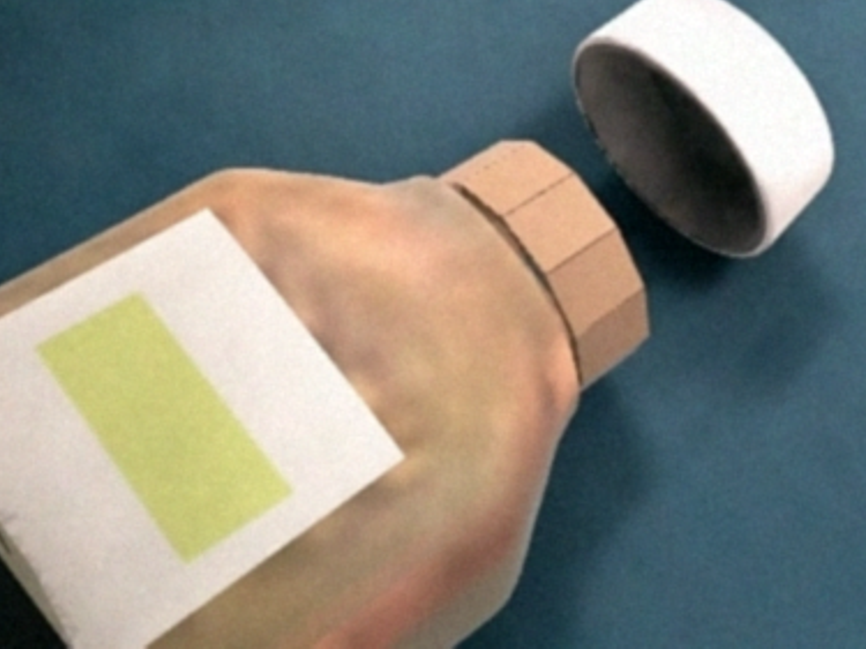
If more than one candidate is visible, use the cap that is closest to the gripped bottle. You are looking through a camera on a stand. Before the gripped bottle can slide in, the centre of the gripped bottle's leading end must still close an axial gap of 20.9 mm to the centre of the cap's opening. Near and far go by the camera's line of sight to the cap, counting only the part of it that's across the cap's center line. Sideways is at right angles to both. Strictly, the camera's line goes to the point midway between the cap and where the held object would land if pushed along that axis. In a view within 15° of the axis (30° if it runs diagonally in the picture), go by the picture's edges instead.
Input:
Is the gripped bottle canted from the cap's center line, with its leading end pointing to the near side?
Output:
no
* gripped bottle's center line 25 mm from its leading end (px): (417, 345)
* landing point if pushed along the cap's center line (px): (666, 159)
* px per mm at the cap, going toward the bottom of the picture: 6.6
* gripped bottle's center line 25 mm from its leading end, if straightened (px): (430, 368)
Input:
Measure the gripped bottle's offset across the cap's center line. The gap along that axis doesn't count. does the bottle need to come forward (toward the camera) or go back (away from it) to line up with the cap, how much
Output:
forward, 2 mm
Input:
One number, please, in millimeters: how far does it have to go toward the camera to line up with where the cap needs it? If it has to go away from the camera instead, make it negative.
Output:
+2 mm
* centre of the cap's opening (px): (666, 152)
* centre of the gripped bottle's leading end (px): (566, 247)
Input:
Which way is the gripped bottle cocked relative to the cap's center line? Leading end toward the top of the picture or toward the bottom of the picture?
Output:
down
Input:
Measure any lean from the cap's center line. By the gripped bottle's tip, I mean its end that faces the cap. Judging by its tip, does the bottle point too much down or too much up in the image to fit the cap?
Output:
down
